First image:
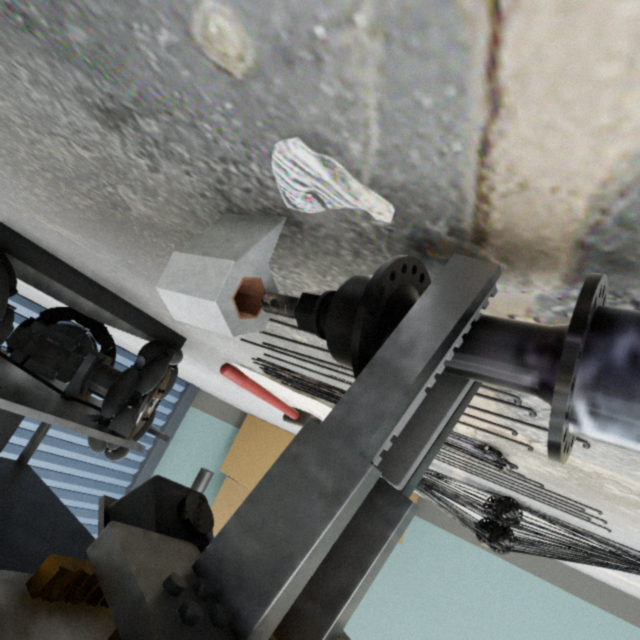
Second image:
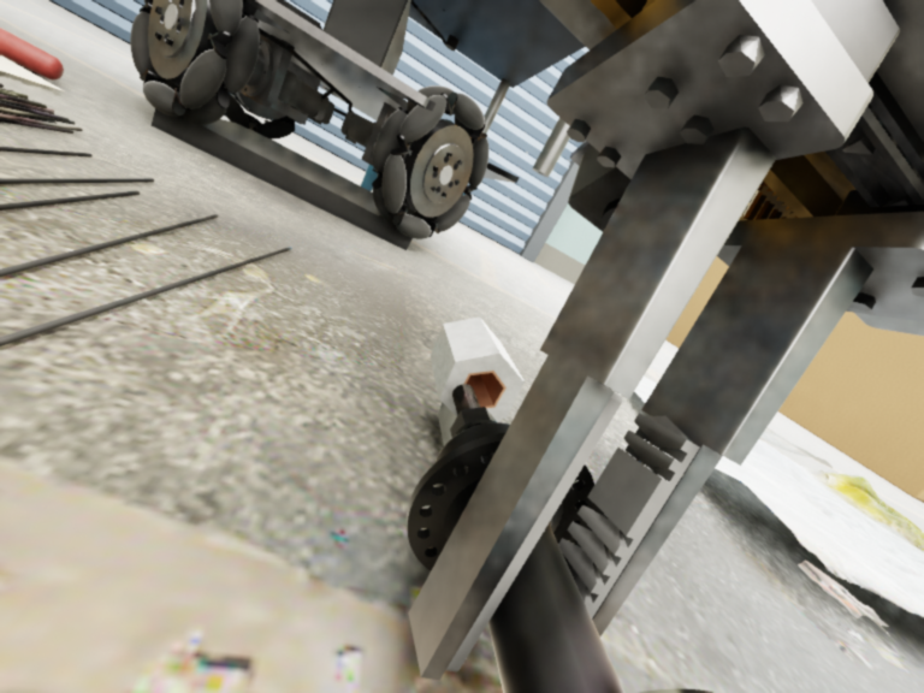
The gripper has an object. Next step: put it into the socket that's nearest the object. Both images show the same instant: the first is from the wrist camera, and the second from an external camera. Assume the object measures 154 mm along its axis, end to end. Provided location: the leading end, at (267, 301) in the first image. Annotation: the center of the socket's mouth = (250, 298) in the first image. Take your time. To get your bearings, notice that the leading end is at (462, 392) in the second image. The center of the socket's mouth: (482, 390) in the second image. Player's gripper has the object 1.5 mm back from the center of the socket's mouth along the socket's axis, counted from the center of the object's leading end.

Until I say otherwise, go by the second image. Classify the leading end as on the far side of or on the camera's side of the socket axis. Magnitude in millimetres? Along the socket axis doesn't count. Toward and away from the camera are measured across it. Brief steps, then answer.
The second image: leading end at (462, 392), socket at (482, 390)
The first image: leading end at (267, 301), socket at (250, 298)
Let g be the gap along the axis, d the offset away from the second image's camera, and s the offset to the right in the second image
s ≈ -6.5 mm
In the second image it looks -1.9 mm out along the axis: 0.53 g + 0.85 d + 0.04 s = -1.9
In the first image it looks 6.2 mm out along the axis: 0.69 g - 0.29 d - 0.66 s = 6.2
Solving: g = 1.6 mm, d = -2.9 mm
Answer: Camera's side, 2.9 mm
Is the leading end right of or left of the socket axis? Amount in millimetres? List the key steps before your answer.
Leading end at (462, 392), socket at (482, 390)
Gap along the axis ≈ 1.5 mm
Pushed straight in, it lands at (462, 390)
Its miss has a component of 18.8 px left
Scale that way ≈ 2.89 px/mm
Offset = 18.8 / 2.89 = 6.5 mm
Answer: Left, 6.5 mm
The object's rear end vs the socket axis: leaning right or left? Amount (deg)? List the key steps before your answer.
Leading end at (462, 392)
50 mm back along its center line: (498, 501)
If it were straight, that would be at (496, 500)
The difference has a component of 2.0 px right
At about 4.32 px/mm, that's 2.0 / 4.32 = 0.5 mm
Its rear end leans asin(0.5 / 50) = 1° that way, so its leading end points left
Answer: Right, 1°
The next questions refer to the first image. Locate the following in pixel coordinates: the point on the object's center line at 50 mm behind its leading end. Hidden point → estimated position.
(385, 327)
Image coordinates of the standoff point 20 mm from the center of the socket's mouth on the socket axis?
(291, 307)
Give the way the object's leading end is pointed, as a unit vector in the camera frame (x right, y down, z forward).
[-0.77, -0.18, 0.61]
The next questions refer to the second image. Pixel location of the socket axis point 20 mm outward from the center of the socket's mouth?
(495, 423)
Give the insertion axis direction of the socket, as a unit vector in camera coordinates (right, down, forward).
[-0.15, -0.40, 0.90]
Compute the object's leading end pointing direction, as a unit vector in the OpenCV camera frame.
[-0.17, -0.40, 0.90]
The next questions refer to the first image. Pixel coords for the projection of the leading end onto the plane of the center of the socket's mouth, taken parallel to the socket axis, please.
(264, 301)
